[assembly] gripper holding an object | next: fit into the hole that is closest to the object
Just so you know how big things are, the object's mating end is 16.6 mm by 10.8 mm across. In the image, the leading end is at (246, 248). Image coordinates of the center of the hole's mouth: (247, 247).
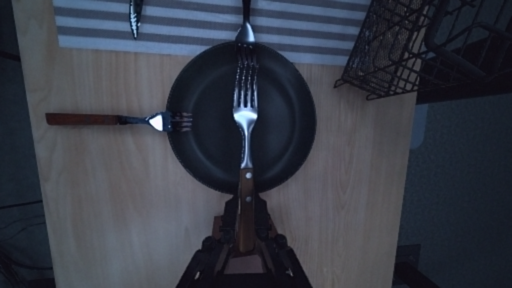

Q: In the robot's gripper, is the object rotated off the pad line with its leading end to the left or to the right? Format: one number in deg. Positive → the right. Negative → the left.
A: 0
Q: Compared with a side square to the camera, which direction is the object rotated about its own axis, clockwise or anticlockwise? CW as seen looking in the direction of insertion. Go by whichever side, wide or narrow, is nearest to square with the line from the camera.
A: Anticlockwise
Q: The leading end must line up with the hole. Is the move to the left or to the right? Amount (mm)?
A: 1.6 mm right
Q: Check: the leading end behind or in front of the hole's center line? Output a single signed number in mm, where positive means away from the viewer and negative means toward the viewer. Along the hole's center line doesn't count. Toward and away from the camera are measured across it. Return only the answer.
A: -2.9
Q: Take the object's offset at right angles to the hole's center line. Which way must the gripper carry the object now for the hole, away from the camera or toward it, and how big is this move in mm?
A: Away from the camera, 2.9 mm.
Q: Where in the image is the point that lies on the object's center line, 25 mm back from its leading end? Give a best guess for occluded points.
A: (246, 228)
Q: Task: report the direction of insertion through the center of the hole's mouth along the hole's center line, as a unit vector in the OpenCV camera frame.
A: [-0.01, 0.99, 0.11]
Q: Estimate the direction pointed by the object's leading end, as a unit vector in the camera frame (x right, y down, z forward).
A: [-0.01, 0.99, 0.12]
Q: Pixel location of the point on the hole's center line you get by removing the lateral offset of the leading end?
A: (247, 246)
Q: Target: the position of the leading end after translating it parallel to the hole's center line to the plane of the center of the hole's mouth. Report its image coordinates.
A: (246, 249)
